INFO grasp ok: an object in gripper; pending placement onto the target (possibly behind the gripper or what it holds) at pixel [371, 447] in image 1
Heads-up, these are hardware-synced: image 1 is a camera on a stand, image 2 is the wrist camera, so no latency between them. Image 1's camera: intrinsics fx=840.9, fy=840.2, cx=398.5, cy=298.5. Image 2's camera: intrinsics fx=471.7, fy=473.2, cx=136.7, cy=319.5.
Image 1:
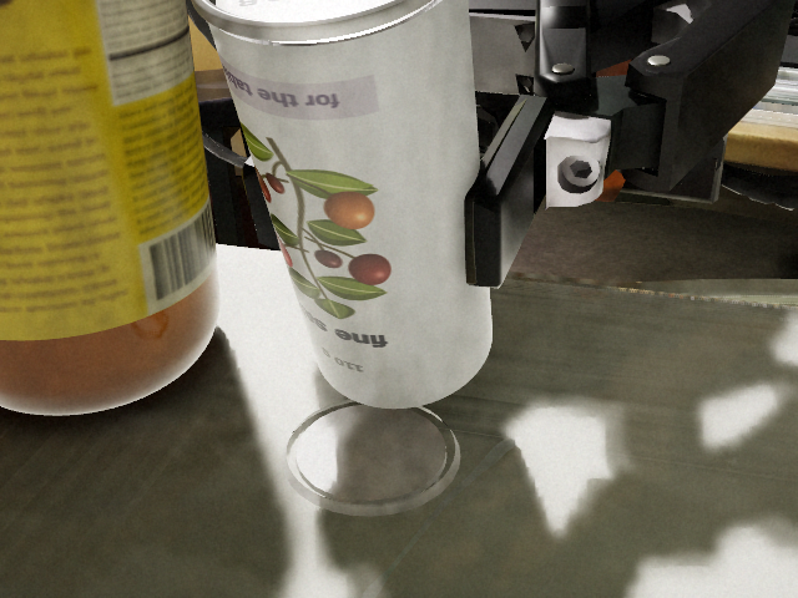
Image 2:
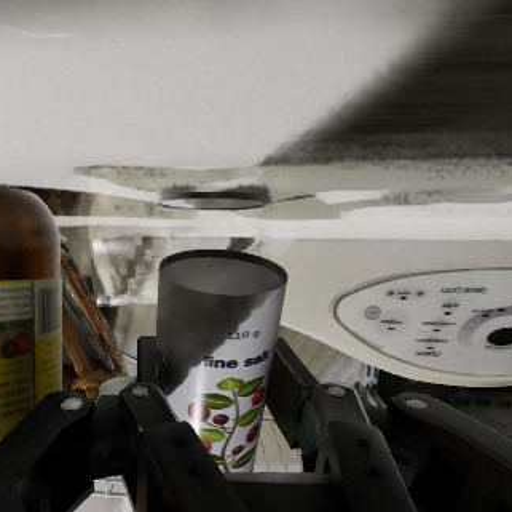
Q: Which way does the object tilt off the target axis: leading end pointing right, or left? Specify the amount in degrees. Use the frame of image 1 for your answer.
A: right, 7°
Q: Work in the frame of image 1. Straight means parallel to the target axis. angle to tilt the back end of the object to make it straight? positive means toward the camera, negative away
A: -18°
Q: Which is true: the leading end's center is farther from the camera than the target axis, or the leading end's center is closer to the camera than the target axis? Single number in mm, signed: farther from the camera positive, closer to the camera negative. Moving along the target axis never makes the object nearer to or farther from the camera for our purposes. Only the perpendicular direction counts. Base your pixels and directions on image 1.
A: 13
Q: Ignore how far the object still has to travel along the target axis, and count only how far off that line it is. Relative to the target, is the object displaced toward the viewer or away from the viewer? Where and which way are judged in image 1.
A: Away from the viewer
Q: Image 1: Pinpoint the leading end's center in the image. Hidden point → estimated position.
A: [402, 335]
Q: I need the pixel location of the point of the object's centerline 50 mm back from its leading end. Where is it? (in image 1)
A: [368, 159]
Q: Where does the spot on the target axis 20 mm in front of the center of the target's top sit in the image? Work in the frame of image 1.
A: [368, 373]
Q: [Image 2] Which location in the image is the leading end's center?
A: [222, 269]
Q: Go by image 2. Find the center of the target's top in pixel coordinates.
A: [210, 204]
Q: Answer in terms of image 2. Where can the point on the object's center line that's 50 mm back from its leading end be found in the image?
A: [208, 397]
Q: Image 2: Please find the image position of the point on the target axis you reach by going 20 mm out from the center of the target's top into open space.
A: [208, 263]
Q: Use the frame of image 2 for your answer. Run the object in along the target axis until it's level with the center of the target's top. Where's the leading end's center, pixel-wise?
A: [225, 199]
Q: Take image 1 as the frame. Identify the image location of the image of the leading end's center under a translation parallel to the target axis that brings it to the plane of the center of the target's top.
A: [403, 412]
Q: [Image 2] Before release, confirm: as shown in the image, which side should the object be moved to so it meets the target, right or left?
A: Left
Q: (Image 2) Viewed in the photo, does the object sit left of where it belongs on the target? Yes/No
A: No
